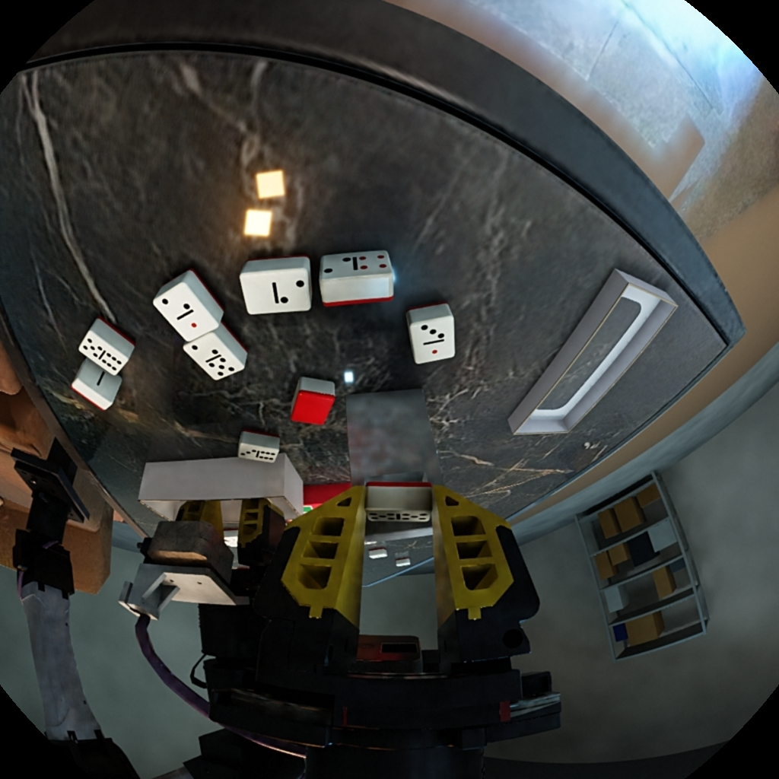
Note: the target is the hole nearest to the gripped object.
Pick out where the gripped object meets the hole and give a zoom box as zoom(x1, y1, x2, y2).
zoom(340, 450, 520, 630)
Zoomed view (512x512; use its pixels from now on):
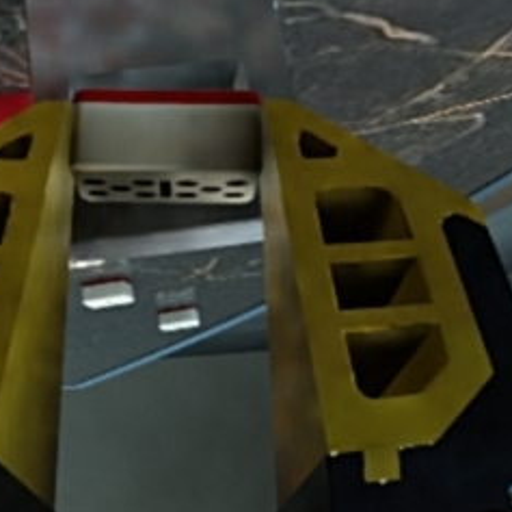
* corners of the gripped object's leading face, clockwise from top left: [85, 128], [251, 129], [252, 204], [81, 202]
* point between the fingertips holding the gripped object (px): [165, 117]
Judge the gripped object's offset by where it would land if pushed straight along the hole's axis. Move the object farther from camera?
Yes
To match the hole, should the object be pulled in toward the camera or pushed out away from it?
Pushed out
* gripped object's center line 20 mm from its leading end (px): [165, 132]
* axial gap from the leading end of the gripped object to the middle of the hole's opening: 10 mm
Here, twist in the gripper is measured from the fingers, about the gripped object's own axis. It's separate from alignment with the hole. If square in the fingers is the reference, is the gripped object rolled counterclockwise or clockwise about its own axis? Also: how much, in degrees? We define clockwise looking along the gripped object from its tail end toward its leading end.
clockwise, 1 deg
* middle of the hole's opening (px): [162, 109]
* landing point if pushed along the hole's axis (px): [164, 184]
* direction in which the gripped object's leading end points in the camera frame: [0.04, 0.58, 0.82]
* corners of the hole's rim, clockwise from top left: [68, 75], [242, 57], [259, 142], [77, 164]
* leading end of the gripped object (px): [167, 166]
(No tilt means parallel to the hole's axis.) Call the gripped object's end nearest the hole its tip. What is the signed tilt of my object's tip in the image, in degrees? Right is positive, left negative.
3°
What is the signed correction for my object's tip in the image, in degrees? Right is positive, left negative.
-3°
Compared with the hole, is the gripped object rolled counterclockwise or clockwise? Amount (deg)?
clockwise, 9 deg
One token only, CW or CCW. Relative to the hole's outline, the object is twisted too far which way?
CW
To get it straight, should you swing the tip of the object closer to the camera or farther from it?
closer
